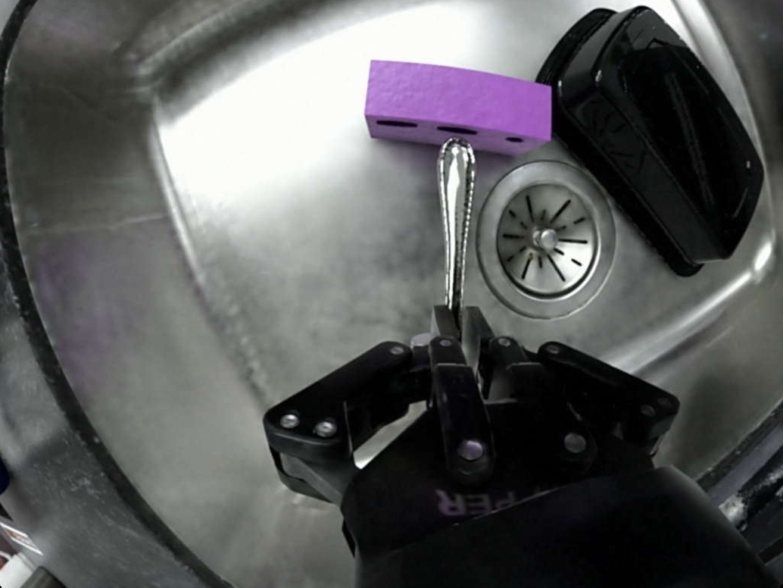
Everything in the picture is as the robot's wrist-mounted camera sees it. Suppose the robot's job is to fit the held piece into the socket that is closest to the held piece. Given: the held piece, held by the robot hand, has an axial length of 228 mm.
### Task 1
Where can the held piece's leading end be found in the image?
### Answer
(456, 138)
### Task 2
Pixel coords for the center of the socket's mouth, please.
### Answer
(457, 130)
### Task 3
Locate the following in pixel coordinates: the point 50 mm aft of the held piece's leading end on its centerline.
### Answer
(456, 227)
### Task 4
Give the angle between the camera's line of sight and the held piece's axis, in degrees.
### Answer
66 degrees
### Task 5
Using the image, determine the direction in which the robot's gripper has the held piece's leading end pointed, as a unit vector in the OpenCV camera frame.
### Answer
[0.04, -1.00, 0.00]
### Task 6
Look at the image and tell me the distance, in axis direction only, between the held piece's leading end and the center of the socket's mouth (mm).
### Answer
5 mm
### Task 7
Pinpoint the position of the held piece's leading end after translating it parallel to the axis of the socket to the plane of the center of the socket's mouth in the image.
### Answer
(457, 130)
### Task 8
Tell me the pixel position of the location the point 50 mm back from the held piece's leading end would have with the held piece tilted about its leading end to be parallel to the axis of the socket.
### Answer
(448, 228)
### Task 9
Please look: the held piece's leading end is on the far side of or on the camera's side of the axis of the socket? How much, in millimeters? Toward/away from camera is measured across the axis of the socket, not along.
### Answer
0 mm
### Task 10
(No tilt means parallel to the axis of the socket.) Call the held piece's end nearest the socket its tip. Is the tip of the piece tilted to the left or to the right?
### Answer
The tip is tilted to the left.
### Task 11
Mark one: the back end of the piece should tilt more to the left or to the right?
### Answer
left
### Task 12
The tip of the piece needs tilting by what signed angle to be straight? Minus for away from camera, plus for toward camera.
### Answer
+10°
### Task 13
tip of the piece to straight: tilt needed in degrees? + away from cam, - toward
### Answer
-10°
